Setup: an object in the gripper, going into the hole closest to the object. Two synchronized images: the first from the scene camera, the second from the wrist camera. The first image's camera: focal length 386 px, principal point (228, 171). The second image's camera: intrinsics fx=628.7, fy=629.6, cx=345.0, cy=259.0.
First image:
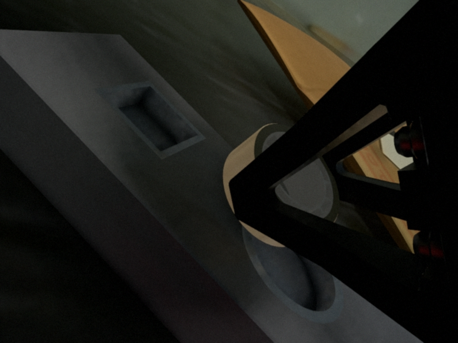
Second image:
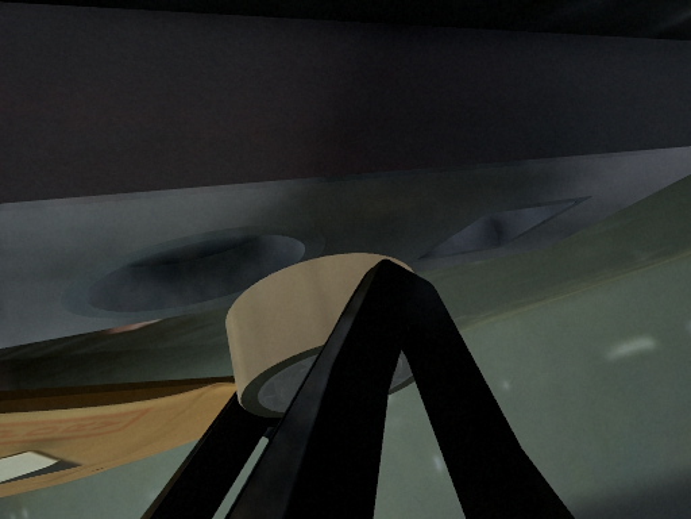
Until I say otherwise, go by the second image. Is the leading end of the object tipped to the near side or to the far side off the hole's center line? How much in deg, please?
16° to the far side
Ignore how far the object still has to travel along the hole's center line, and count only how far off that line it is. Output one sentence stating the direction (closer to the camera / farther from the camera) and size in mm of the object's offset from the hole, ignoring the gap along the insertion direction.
The object is 11.0 mm farther from the camera.
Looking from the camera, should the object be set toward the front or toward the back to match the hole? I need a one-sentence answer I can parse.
It should be set toward the front.
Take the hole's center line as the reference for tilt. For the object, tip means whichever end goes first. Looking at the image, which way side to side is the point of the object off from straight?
Right
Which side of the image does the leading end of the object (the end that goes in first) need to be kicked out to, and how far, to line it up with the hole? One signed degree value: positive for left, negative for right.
3°
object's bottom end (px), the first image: (267, 193)
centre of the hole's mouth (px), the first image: (294, 258)
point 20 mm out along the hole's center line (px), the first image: (332, 228)
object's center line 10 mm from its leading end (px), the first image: (285, 182)
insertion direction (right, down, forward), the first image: [-0.60, 0.64, 0.47]
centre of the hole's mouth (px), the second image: (200, 277)
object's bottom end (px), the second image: (322, 306)
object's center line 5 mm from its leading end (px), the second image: (328, 326)
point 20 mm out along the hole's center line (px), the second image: (224, 375)
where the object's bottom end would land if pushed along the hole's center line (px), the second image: (310, 262)
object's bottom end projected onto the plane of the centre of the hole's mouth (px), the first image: (250, 210)
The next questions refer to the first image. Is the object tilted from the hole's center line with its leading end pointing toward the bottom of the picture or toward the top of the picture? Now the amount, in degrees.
10° up
